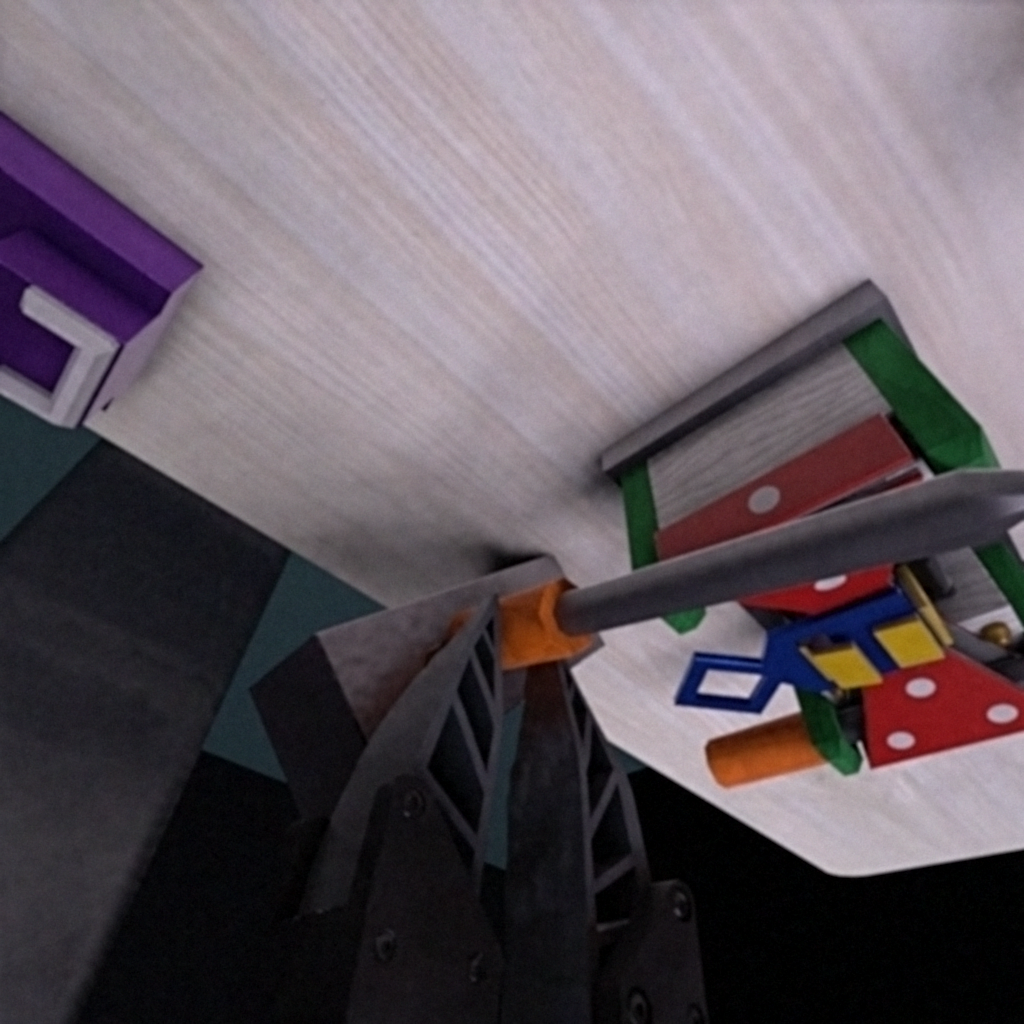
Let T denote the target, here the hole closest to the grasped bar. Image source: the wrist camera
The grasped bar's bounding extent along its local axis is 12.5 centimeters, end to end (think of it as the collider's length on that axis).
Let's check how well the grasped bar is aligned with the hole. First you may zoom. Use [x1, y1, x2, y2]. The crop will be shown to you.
[320, 470, 650, 800]
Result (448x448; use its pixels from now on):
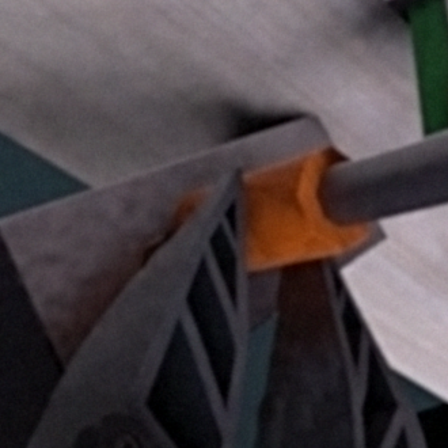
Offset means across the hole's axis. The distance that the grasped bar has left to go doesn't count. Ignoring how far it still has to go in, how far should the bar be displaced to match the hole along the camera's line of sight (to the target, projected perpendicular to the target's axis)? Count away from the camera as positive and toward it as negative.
-9 mm
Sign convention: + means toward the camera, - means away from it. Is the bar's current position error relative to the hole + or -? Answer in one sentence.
The error is -.
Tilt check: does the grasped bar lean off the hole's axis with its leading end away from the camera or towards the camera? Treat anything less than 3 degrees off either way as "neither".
Away
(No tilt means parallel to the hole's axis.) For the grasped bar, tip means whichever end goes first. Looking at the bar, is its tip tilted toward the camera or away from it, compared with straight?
away
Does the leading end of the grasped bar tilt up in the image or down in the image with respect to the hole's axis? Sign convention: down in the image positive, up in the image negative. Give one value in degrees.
-10
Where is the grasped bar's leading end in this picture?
[206, 233]
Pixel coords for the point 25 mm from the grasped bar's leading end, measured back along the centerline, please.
[285, 211]
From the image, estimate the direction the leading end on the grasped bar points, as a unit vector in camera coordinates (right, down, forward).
[-0.63, 0.31, 0.71]
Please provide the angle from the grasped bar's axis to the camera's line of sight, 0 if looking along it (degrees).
37
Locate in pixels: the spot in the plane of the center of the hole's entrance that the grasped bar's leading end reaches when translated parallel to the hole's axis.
[194, 240]
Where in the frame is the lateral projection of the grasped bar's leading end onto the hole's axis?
[191, 271]
